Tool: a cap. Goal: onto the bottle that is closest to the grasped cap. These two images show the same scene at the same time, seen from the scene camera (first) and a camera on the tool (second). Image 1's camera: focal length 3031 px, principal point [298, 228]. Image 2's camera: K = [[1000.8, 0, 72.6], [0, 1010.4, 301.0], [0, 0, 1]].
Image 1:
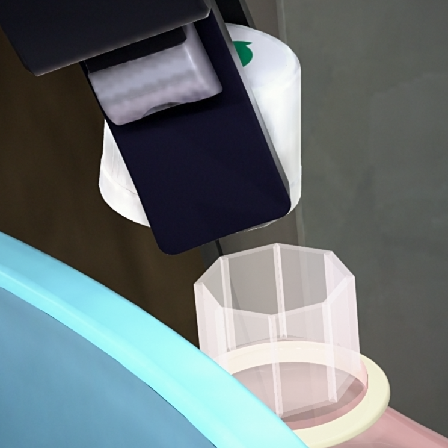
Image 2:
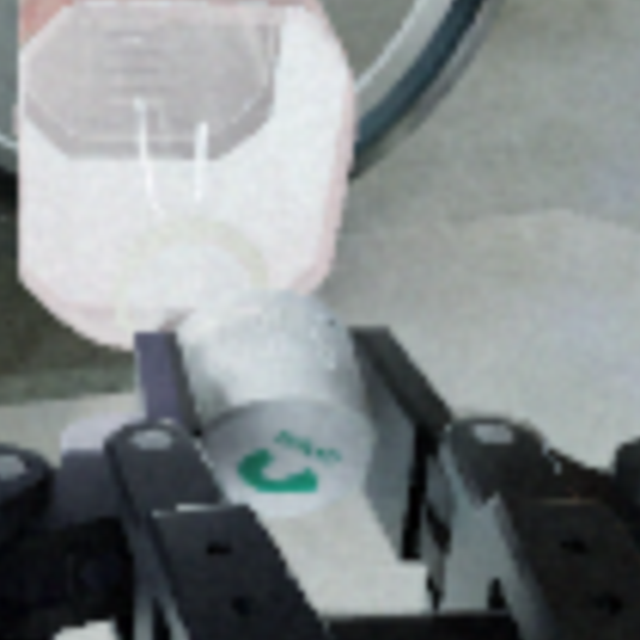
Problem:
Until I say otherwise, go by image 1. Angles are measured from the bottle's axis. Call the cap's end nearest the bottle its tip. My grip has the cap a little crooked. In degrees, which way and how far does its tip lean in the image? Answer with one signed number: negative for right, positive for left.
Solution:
6°
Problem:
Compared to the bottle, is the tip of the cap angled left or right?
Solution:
Left.
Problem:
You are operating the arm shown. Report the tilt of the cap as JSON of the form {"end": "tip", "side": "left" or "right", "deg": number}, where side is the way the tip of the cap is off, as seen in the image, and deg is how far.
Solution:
{"end": "tip", "side": "left", "deg": 6}
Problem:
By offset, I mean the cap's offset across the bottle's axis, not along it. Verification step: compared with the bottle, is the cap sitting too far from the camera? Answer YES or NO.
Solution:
YES
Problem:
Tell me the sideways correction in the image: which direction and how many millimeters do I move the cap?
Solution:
Right, 10.4 mm
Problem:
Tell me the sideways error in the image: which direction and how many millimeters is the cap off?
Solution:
Left, 10.4 mm
